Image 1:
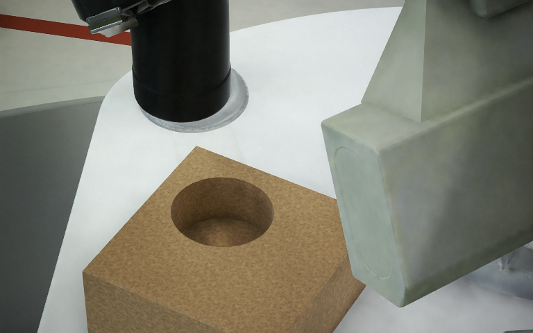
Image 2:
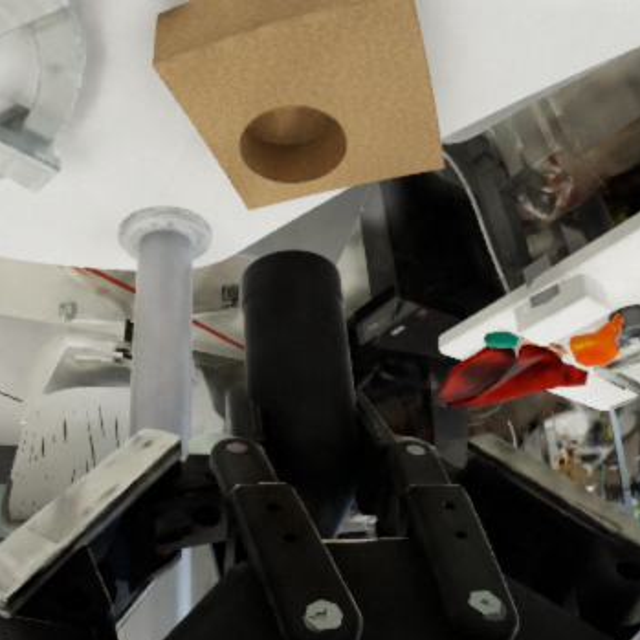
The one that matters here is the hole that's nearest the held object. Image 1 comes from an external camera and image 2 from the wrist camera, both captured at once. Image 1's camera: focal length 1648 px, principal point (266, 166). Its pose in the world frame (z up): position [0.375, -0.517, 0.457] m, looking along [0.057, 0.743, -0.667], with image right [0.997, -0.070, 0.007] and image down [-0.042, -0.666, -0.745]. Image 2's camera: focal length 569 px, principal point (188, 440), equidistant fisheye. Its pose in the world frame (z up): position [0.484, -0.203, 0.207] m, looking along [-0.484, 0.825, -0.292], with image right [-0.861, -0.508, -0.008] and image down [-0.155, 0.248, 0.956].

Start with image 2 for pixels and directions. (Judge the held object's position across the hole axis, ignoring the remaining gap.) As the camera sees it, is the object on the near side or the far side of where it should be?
the far side

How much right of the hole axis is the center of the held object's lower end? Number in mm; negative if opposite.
-6

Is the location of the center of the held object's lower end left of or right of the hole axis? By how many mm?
left, 6 mm

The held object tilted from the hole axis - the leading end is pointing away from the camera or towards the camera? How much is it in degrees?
0 degrees
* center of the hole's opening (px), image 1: (222, 211)
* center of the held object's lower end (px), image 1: (182, 94)
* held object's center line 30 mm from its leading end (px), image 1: (179, 22)
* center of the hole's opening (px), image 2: (293, 147)
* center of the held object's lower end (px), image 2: (290, 276)
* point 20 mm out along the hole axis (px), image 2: (299, 192)
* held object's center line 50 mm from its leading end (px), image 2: (301, 425)
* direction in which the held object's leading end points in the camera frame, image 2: [0.00, -0.96, 0.29]
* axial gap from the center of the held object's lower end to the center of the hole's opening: 35 mm
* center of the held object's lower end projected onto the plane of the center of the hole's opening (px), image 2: (282, 195)
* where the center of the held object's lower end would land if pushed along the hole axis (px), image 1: (185, 171)
